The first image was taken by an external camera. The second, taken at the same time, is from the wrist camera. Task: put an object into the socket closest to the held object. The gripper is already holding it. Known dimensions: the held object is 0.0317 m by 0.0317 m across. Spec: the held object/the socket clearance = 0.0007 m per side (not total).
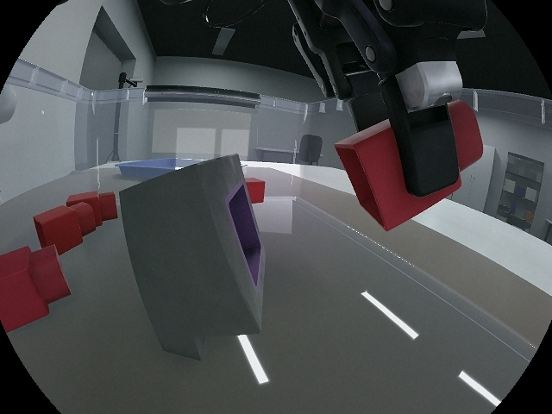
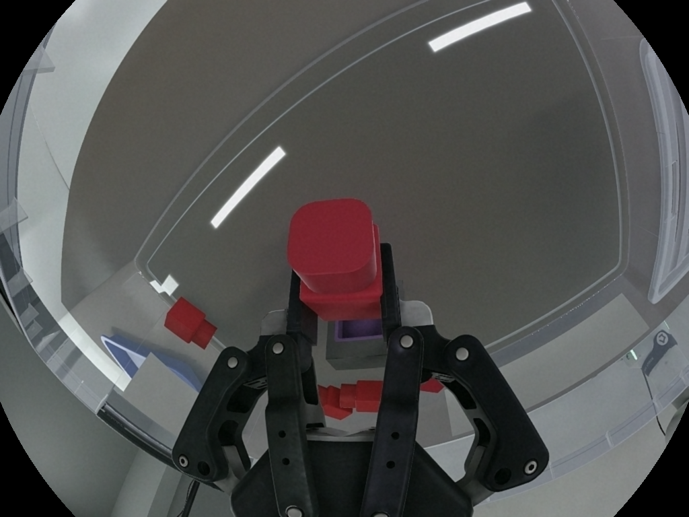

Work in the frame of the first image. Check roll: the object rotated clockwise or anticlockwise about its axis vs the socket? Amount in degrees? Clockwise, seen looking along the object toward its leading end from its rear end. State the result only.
clockwise, 1.5°

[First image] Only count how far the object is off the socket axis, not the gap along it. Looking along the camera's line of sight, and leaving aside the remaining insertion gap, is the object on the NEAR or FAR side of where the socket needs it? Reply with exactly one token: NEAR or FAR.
NEAR

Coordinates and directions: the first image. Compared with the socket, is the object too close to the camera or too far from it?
Too close

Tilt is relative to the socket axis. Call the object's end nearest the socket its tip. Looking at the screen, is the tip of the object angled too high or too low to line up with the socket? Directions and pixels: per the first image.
Too low

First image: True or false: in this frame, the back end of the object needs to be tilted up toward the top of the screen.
False

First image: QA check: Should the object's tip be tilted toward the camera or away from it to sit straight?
The tip should be tilted 9.7° toward the camera.

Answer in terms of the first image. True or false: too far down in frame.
False

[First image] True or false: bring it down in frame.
True
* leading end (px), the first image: (358, 182)
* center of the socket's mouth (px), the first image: (248, 230)
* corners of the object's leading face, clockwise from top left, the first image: (333, 144), (353, 145), (387, 233), (360, 205)
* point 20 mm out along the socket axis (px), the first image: (297, 220)
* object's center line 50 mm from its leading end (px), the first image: (449, 135)
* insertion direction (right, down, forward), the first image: [-0.97, 0.22, 0.06]
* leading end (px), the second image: (352, 290)
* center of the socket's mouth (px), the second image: (361, 314)
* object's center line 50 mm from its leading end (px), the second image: (333, 244)
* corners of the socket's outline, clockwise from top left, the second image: (339, 297), (384, 291), (387, 334), (337, 338)
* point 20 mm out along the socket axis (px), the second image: (355, 299)
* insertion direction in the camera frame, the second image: [0.24, 0.64, 0.73]
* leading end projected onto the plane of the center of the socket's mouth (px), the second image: (367, 327)
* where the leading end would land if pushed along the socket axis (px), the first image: (240, 209)
